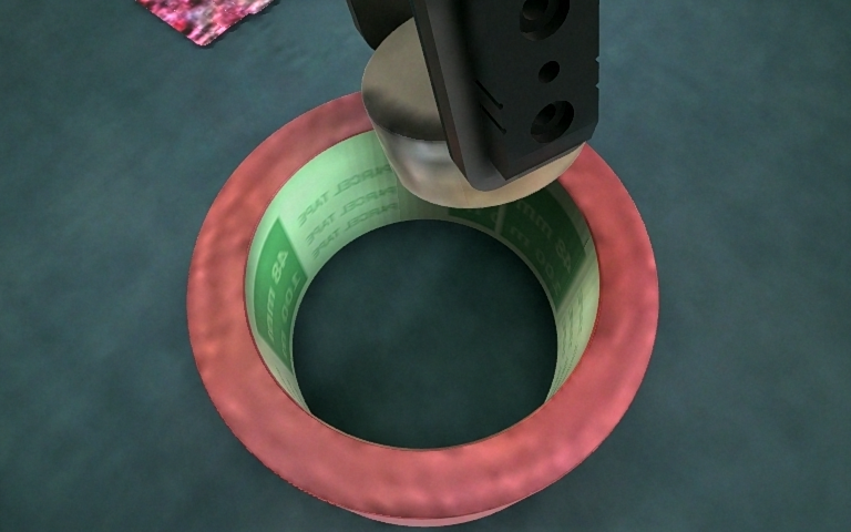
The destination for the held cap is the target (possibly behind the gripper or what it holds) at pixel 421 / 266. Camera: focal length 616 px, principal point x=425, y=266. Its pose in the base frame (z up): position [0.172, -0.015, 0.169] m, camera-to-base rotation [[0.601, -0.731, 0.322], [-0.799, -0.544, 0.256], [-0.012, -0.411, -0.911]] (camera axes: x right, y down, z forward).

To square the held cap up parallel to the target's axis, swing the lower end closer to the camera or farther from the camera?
Farther

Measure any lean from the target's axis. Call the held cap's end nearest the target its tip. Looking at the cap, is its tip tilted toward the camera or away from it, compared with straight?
toward

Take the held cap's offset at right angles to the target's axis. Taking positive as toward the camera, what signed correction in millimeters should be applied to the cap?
+22.1 mm

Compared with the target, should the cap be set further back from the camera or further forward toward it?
Further forward

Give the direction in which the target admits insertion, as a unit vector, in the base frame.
[0.00, 0.00, -1.00]

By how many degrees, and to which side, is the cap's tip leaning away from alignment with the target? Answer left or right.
15 degrees, right

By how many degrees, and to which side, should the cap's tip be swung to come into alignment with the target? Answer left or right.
15 degrees, left

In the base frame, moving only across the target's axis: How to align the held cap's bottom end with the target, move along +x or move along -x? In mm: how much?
-x, 24.9 mm

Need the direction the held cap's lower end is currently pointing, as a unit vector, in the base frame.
[-0.01, -0.31, -0.95]

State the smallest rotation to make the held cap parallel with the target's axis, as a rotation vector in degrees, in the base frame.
[18, 0, 0]

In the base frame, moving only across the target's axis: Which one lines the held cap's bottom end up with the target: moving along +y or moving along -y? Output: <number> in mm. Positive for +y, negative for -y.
-2.3
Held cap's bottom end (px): x=486, y=132
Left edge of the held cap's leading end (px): x=389, y=146
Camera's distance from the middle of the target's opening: 13.1 cm
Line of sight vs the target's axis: 24°
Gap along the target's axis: 17.8 mm
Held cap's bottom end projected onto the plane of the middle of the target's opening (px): x=480, y=180
